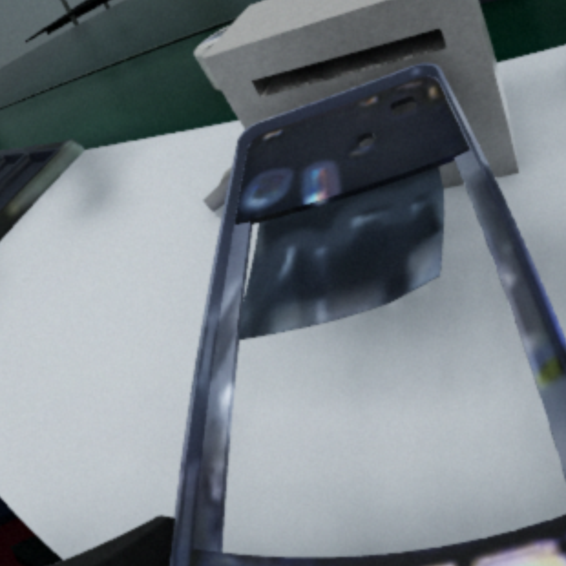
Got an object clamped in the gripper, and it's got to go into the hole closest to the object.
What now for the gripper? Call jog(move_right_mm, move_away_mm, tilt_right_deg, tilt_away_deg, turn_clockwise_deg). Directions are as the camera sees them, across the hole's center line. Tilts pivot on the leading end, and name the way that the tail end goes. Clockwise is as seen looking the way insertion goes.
jog(-2.7, -8.3, -13, 7, -1)

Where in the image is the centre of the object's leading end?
(337, 101)

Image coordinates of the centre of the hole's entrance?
(342, 66)

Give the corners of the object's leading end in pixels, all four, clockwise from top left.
(249, 124), (423, 60), (428, 76), (257, 137)

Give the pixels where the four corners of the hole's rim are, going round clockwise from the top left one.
(251, 80), (440, 28), (447, 48), (260, 97)

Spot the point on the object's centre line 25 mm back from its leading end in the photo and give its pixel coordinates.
(341, 143)

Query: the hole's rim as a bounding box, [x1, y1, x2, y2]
[251, 28, 447, 97]

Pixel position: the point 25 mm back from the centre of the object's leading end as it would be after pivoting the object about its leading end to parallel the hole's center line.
(322, 145)

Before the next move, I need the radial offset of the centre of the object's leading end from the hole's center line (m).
0.009
